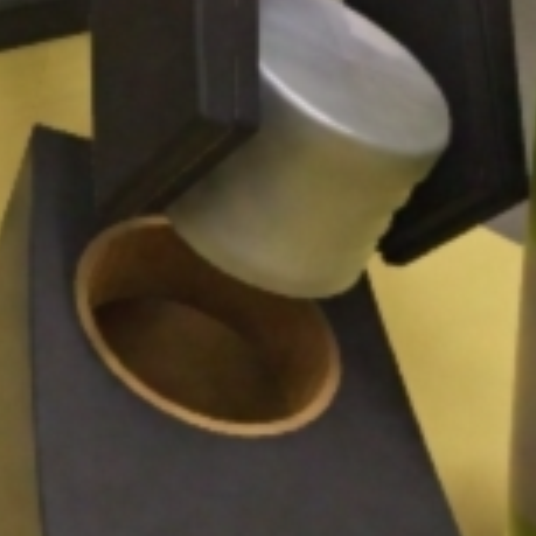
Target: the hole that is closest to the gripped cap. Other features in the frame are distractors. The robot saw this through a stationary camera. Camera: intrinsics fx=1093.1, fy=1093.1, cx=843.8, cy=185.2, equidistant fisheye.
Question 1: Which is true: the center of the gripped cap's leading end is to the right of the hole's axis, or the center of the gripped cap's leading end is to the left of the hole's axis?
Left
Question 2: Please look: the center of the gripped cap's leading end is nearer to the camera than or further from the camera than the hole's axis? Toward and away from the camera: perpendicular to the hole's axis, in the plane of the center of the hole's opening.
Further
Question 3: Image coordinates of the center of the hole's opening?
(211, 318)
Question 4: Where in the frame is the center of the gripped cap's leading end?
(253, 212)
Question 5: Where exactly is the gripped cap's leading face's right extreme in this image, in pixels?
(358, 276)
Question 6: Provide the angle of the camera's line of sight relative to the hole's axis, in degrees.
50°
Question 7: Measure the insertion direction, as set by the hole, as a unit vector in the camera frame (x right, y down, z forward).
[-0.62, 0.74, 0.26]
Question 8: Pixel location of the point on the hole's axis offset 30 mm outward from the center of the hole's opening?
(308, 126)
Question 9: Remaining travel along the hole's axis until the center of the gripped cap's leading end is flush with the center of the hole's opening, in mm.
15.8 mm
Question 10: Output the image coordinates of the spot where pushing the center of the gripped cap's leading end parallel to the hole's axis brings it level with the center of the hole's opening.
(206, 308)
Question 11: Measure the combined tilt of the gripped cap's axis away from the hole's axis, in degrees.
3°
